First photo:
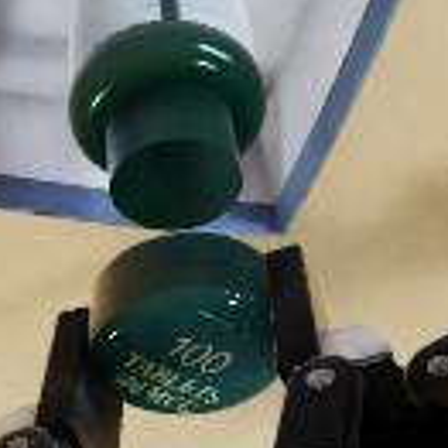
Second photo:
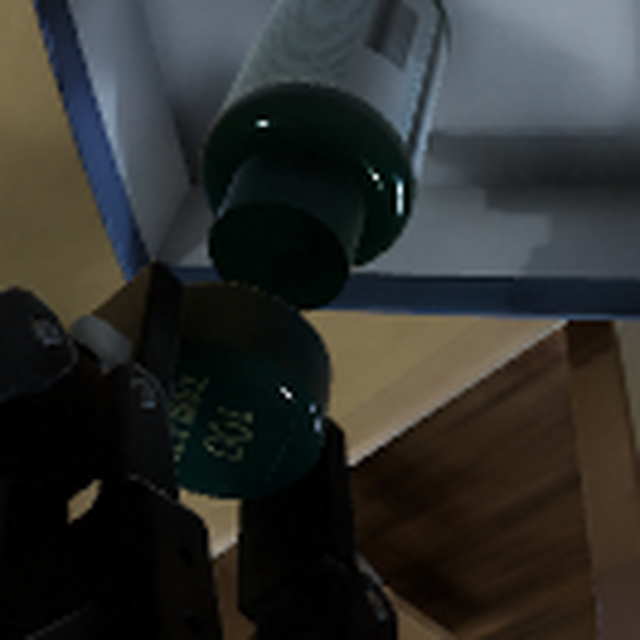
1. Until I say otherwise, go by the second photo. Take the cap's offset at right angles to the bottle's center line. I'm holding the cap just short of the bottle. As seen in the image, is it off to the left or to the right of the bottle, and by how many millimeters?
To the left, 1.8 mm
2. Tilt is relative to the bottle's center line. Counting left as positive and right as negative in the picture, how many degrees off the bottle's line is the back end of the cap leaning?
-3°
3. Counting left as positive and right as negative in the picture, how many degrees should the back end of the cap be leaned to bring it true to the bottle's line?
3°
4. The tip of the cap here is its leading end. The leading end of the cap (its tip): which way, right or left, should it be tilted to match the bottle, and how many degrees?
Right, 3°
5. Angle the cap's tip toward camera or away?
toward
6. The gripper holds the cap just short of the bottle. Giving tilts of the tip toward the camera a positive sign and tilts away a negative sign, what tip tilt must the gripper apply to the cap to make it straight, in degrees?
+4°
